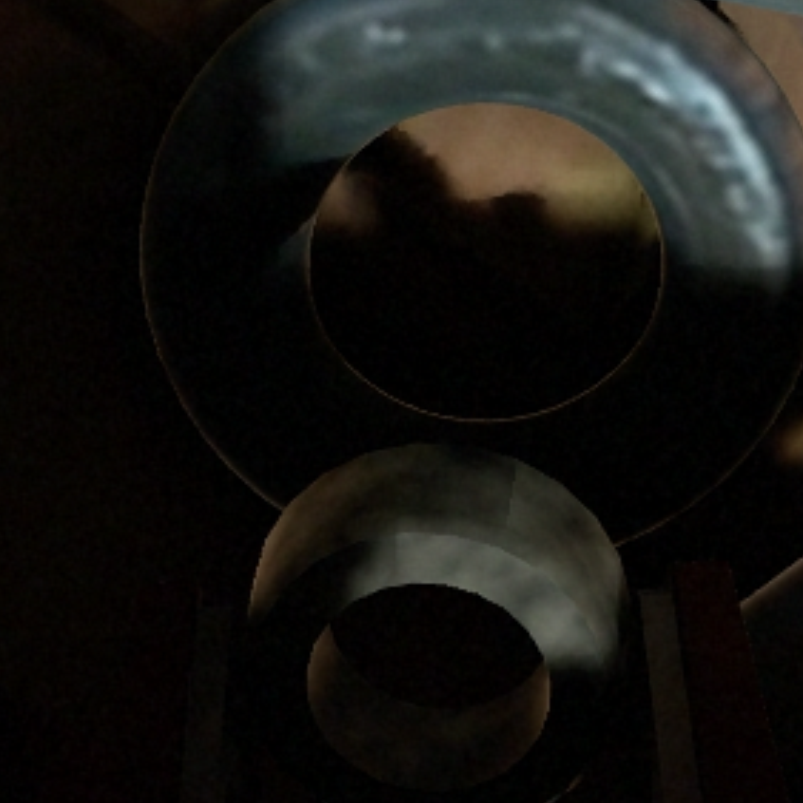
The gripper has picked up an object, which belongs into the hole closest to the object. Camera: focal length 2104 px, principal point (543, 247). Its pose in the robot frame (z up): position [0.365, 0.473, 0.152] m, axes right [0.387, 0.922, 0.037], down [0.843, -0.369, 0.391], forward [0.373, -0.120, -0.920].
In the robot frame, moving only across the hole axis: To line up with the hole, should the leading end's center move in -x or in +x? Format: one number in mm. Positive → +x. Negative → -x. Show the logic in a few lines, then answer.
Move right ≈ 3.1 mm, along [0.40, 0.92, 0.00]
Move away from the camera ≈ -6.4 mm, along [0.92, -0.40, 0.00]
x: 3.1 × 0.4 + -6.4 × 0.92 = -4.6 mm
=> -4.6

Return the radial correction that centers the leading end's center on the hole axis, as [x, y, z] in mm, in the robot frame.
[-4.6, 5.4, 0.0]

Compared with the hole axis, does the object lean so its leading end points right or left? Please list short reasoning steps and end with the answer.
Leading end at (441, 611)
10 mm back along its center line: (425, 706)
If it were straight, that would be at (440, 709)
The difference has a component of 14.8 px left
At about 17.82 px/mm, that's 14.8 / 17.82 = 0.8 mm
Its rear end leans asin(0.8 / 10) = 5° that way, so its leading end points right
=> Right

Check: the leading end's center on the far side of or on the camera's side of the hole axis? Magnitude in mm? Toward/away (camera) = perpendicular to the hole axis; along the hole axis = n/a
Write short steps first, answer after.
Leading end at (441, 611), hole at (486, 294)
Gap along the axis ≈ 32.6 mm
Pushed straight in, it lands at (445, 371)
Its miss has a component of 77.5 px away from the camera
Scale that way ≈ 12.18 px/mm
Offset = 77.5 / 12.18 = 6.4 mm
=> Far side, 6.4 mm

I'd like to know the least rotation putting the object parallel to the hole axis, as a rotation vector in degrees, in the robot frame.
[-4, 3, 0]

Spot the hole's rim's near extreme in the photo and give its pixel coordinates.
(486, 78)

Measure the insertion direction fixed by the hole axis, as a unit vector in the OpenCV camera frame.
[-0.04, -0.39, 0.92]

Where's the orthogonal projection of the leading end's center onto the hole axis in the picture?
(493, 519)
